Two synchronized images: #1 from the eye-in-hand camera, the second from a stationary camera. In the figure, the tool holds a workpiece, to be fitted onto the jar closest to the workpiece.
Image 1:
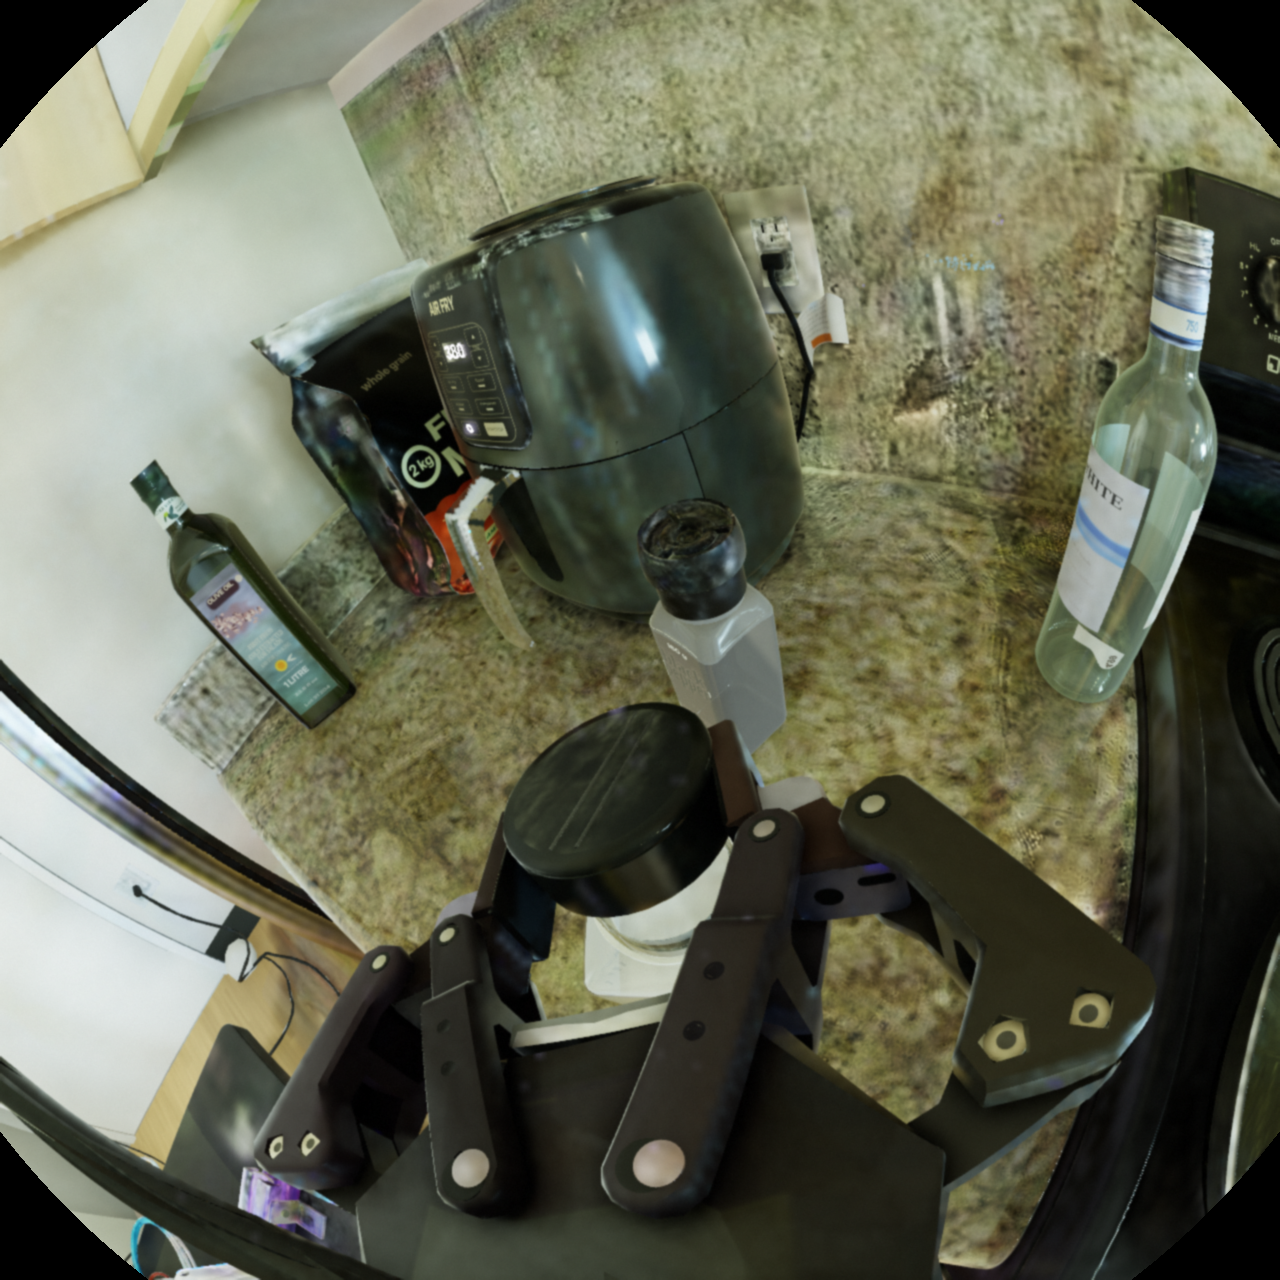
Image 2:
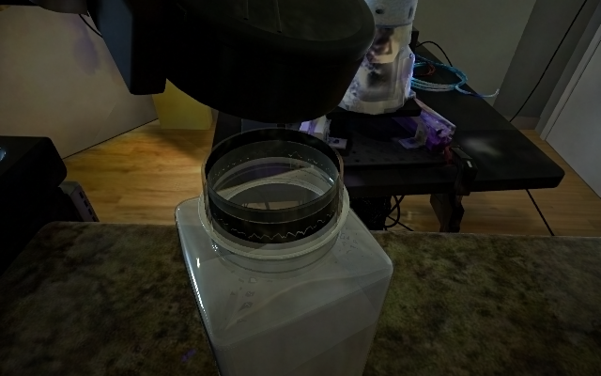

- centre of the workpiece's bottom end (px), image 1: (634,827)
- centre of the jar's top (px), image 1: (656,869)
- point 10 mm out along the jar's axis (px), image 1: (647,859)
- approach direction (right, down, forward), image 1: [0.27, 0.66, 0.70]
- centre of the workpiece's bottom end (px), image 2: (253,53)
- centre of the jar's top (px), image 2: (273,163)
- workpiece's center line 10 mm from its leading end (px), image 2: (261,18)
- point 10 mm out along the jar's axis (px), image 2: (272,138)
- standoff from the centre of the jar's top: 37.2 mm
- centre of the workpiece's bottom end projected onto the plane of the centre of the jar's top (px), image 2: (261,163)
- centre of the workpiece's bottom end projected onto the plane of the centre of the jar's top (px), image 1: (668,873)

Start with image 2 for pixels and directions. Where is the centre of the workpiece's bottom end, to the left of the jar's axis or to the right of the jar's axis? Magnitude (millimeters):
4.1 mm left

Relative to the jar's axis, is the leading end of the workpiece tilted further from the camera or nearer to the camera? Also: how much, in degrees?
14° further

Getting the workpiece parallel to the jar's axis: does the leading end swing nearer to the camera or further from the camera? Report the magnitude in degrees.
14° nearer
